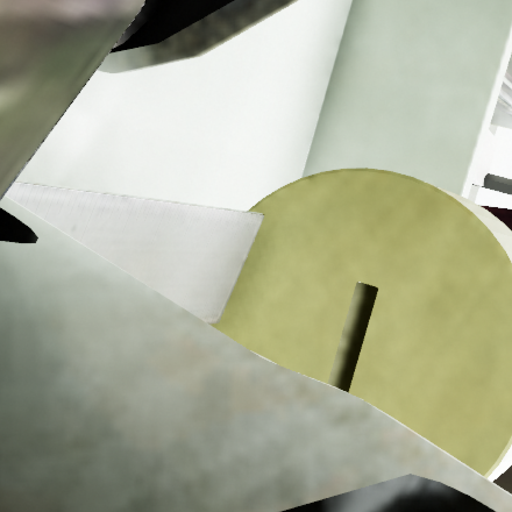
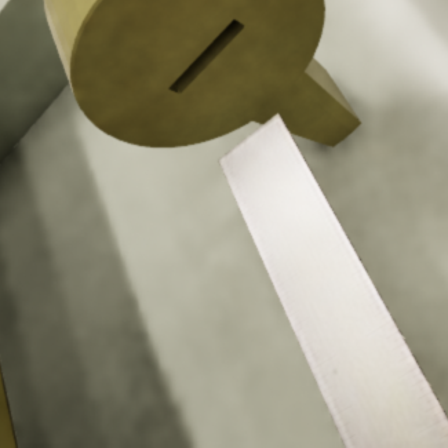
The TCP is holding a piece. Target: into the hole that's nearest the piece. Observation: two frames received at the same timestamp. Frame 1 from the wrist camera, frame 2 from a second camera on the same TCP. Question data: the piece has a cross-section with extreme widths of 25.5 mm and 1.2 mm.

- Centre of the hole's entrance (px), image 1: (349, 349)
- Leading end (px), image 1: (239, 268)
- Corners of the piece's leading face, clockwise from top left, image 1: (260, 212), (265, 214), (219, 323), (214, 321)
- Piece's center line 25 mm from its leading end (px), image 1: (195, 268)
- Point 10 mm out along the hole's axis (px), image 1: (333, 351)
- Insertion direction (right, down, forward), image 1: [0.41, 0.03, 0.91]
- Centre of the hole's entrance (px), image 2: (206, 58)
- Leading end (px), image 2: (248, 137)
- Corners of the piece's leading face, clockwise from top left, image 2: (217, 159), (278, 112), (280, 114), (219, 161)
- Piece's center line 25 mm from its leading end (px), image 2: (277, 194)
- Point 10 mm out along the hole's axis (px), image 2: (218, 81)
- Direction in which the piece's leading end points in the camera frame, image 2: [-0.35, -0.75, 0.56]
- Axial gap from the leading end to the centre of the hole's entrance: 14 mm
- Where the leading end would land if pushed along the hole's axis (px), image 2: (232, 107)
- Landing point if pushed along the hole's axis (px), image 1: (265, 270)
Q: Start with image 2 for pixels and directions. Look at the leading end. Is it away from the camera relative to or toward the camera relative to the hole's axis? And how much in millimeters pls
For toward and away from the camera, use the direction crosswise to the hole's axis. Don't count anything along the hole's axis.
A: 26 mm away
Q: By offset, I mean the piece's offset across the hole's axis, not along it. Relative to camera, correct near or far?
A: Near
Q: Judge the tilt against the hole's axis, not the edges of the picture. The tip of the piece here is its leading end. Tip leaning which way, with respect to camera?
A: Away from the camera.
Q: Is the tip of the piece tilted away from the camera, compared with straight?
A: Yes
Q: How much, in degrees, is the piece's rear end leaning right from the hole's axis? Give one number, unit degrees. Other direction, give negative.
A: -1
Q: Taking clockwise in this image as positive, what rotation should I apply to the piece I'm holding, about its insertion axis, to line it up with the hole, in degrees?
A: -8°
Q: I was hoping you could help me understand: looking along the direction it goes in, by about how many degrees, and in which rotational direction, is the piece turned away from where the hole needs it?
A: 8° clockwise
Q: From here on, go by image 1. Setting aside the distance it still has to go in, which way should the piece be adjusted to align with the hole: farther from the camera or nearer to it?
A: Nearer
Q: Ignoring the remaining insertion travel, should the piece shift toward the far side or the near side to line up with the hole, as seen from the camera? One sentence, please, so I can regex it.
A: It should shift toward the near side.
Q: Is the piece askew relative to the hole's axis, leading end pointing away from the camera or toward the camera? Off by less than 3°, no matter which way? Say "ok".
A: Away
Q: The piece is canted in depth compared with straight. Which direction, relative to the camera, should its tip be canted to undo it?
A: Toward the camera
